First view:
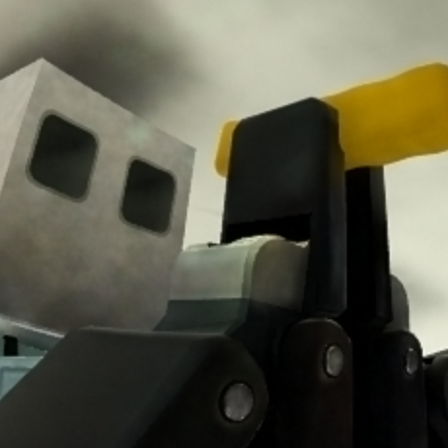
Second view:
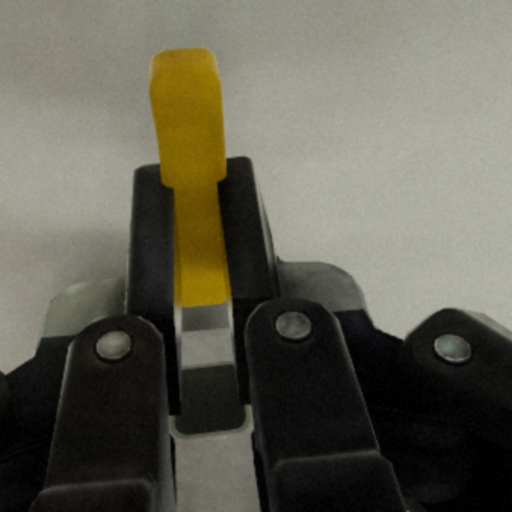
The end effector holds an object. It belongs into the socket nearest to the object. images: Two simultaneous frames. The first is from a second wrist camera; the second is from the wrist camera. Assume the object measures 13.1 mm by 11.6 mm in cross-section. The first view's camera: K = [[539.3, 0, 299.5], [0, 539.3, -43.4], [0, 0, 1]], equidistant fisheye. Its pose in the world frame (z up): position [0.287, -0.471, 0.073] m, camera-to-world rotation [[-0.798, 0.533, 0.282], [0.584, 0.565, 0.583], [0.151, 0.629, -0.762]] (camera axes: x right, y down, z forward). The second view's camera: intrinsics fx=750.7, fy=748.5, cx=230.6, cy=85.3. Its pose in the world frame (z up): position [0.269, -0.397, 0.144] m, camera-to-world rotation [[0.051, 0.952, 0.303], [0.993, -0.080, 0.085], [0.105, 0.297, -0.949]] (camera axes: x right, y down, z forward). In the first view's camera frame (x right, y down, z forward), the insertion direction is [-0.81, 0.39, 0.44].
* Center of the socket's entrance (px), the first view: (149, 196)
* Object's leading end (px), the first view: (229, 156)
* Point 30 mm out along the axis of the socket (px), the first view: (245, 179)
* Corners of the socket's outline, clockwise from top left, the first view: (131, 154), (176, 176), (167, 237), (119, 218)
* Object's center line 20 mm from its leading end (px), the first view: (305, 140)
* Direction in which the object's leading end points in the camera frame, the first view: [-0.80, 0.36, 0.48]
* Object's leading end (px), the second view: (202, 287)
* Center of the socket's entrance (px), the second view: (209, 398)
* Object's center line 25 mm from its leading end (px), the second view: (193, 191)
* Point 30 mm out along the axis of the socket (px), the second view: (202, 291)
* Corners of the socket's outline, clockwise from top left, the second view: (173, 369), (240, 363), (248, 429), (174, 436)
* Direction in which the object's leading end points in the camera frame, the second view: [0.04, 0.84, 0.54]
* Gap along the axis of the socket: 24.9 mm
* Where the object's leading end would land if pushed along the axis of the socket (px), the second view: (207, 373)
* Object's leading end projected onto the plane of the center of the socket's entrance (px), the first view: (153, 173)
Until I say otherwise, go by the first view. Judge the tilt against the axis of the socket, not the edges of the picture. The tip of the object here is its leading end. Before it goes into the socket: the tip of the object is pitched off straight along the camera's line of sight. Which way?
Away from the lens
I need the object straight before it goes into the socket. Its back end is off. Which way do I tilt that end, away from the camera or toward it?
Away from the camera.
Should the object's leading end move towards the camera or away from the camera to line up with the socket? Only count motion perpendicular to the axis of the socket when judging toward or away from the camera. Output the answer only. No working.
Towards
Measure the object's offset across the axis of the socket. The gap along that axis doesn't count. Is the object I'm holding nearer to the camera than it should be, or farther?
It's farther than it should be.
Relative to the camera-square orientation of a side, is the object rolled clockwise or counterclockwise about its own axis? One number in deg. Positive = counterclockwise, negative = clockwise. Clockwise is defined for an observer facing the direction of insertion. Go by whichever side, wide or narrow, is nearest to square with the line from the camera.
-30
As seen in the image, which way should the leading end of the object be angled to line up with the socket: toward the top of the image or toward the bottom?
bottom
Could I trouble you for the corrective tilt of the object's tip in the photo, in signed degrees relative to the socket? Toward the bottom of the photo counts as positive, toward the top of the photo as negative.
+2°
